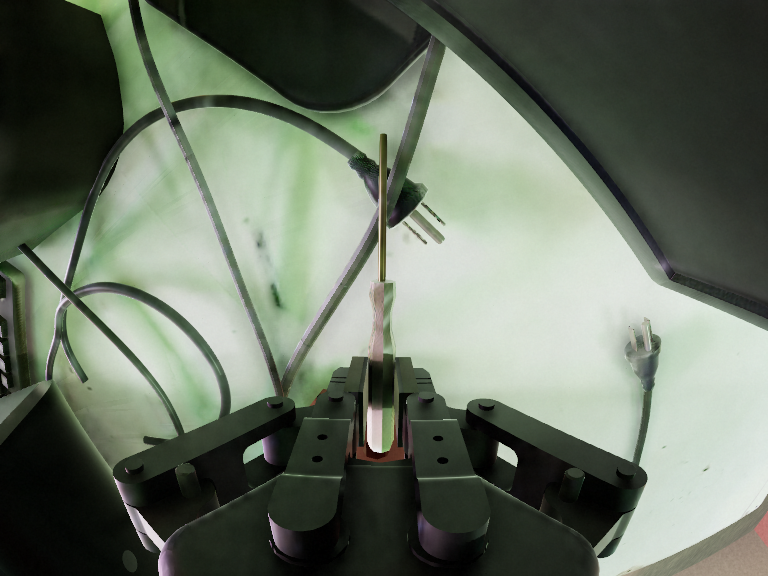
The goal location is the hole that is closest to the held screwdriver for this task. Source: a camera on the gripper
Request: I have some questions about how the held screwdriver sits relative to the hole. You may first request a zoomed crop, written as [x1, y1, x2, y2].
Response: [280, 350, 450, 520]
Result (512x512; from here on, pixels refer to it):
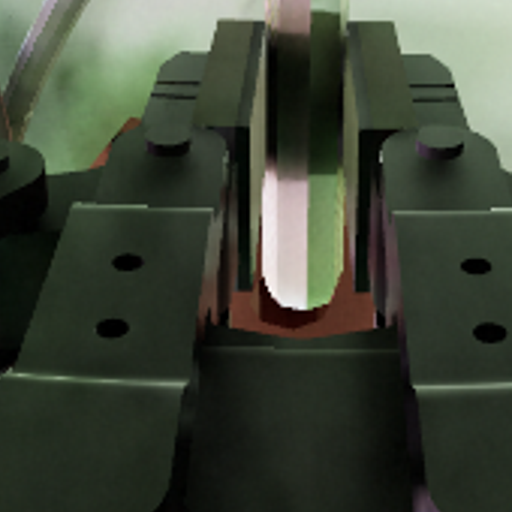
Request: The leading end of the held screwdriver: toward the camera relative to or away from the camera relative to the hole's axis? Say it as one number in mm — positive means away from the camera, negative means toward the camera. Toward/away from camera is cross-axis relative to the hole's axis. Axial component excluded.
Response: -7
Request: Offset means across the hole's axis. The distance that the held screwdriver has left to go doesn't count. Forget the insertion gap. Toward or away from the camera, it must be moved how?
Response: Away from the camera
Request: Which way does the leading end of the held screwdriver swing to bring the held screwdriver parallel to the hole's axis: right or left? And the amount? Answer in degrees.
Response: 0.3° right
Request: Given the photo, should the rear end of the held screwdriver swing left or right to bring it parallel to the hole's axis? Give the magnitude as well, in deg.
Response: 0.3° left
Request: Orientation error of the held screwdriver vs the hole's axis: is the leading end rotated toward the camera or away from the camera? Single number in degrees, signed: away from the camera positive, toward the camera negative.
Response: -8.0
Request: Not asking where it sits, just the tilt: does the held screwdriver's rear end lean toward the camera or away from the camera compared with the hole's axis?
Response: away
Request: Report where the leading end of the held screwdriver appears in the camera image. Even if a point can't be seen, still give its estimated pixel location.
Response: (302, 290)
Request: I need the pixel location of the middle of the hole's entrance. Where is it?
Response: (289, 299)
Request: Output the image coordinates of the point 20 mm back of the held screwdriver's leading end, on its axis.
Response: (302, 176)
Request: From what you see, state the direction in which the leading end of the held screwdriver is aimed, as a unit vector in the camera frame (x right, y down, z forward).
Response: [-0.01, 0.98, 0.17]
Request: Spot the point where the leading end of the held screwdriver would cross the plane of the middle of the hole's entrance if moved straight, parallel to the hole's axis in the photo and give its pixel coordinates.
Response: (302, 328)
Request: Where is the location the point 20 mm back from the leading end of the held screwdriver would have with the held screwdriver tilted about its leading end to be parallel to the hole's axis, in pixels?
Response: (302, 186)
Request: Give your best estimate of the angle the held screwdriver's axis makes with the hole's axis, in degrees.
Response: 8.0
